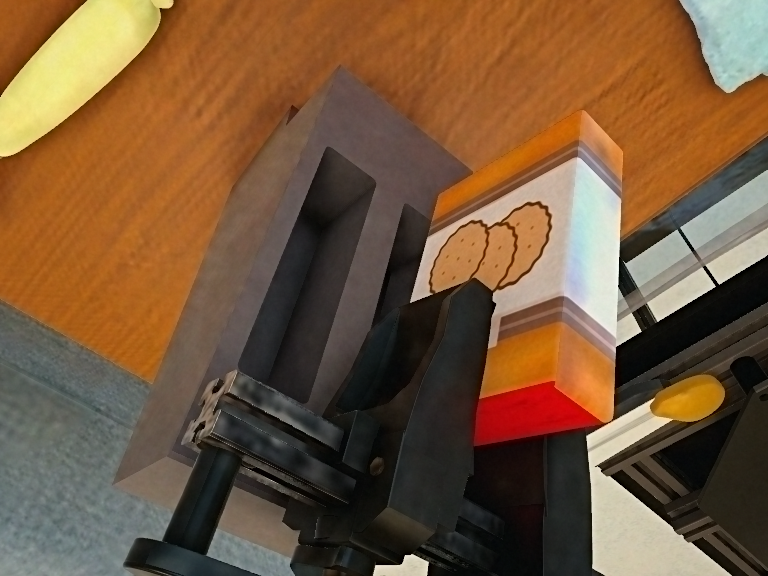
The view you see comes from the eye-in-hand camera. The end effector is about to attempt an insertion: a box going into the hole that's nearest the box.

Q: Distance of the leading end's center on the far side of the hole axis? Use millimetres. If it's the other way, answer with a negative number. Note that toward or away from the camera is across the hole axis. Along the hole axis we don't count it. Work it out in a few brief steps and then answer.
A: Leading end at (433, 311), hole at (404, 315)
Gap along the axis ≈ 8.1 mm
Pushed straight in, it lands at (413, 322)
Its miss has a component of 4.5 px away from the camera
Scale that way ≈ 2.62 px/mm
Offset = 4.5 / 2.62 = 1.7 mm
Answer: 1.7
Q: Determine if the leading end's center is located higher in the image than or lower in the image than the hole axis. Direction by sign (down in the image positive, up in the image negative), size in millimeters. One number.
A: 2.7
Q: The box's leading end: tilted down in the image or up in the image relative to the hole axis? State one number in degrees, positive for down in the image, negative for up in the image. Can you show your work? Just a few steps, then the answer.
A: Leading end at (433, 311)
30 mm back along its center line: (526, 272)
If it were straight, that would be at (522, 263)
The difference has a component of 10.3 px down in the image
At about 4.51 px/mm, that's 10.3 / 4.51 = 2.3 mm
Its rear end leans asin(2.3 / 30) = 4° that way, so its leading end points up in the image
Answer: -4
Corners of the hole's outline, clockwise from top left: (404, 201), (449, 234), (405, 457), (344, 426)
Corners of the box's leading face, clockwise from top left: (437, 192), (477, 226), (429, 456), (374, 425)
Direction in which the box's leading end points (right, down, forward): [-0.63, 0.31, 0.71]
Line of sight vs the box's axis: 48°
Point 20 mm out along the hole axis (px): (456, 286)
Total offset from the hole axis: 3.2 mm
